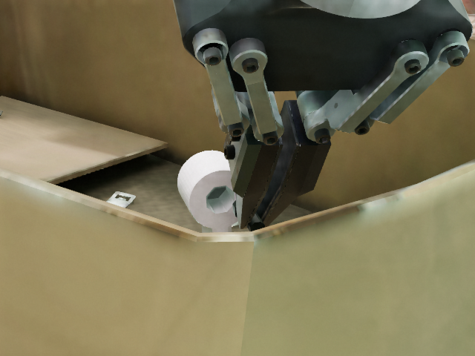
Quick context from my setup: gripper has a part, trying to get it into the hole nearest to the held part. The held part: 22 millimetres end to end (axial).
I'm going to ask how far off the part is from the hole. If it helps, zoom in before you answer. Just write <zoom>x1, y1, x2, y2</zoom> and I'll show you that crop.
<zoom>170, 140, 300, 270</zoom>
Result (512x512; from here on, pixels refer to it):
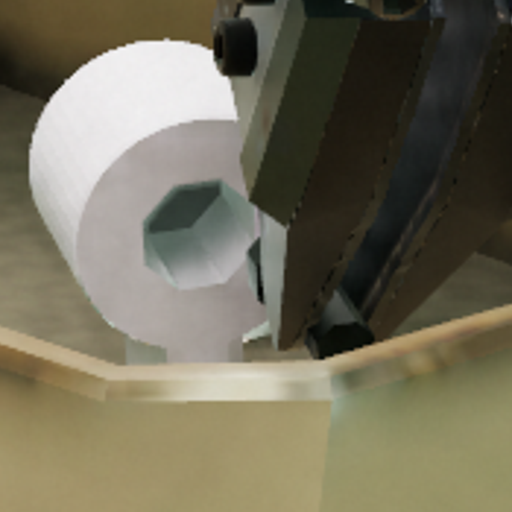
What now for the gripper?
Shift the part 8.2 mm to the left and 2.4 mm toward the top of the picture. Then slide it straight in.
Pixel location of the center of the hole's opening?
(199, 234)
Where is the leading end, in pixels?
(289, 261)
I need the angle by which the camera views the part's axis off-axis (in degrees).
27°
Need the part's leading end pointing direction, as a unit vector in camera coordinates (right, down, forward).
[-0.24, -0.37, 0.90]
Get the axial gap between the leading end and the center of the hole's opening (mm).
3.3 mm
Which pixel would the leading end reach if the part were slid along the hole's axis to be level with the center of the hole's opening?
(280, 247)
